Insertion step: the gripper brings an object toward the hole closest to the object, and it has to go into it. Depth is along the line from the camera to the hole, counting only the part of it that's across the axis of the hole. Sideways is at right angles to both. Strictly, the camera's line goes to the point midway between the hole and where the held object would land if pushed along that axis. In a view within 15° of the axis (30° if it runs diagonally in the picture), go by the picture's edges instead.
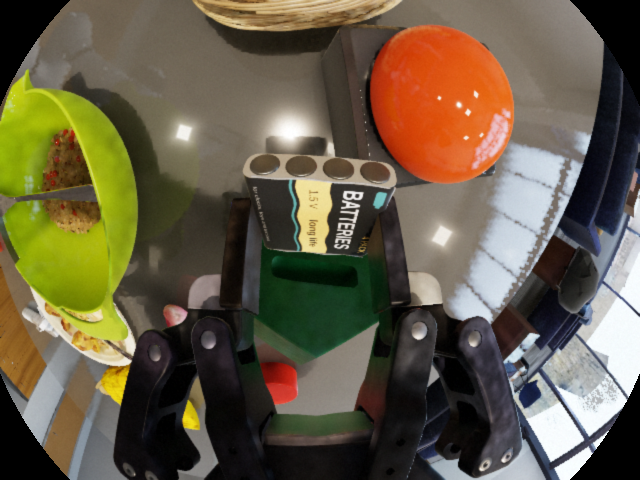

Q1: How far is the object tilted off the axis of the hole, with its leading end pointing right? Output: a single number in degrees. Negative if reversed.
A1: 11

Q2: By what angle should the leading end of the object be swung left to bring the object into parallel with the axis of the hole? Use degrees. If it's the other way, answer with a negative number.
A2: 11

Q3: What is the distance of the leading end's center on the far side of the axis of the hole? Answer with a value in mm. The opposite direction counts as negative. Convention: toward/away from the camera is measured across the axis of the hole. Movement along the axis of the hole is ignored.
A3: -3

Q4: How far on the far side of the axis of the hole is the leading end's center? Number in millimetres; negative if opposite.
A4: -3

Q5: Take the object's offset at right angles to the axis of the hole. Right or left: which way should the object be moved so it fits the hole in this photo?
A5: right

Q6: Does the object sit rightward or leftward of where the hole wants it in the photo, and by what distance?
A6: Leftward, 6 mm

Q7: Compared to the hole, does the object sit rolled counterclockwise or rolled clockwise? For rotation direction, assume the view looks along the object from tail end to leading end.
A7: Clockwise

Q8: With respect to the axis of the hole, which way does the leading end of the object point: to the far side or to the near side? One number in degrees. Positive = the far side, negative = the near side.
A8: 10

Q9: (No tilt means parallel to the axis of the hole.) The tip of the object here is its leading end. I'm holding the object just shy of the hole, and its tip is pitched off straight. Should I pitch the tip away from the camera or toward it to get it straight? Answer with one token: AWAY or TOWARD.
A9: TOWARD

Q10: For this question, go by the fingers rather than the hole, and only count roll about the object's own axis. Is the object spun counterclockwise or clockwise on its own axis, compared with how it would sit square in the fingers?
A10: Clockwise
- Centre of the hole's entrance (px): (316, 272)
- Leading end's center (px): (316, 243)
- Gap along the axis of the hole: 25 mm
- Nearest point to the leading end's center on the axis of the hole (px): (331, 245)
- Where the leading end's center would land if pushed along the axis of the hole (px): (303, 270)
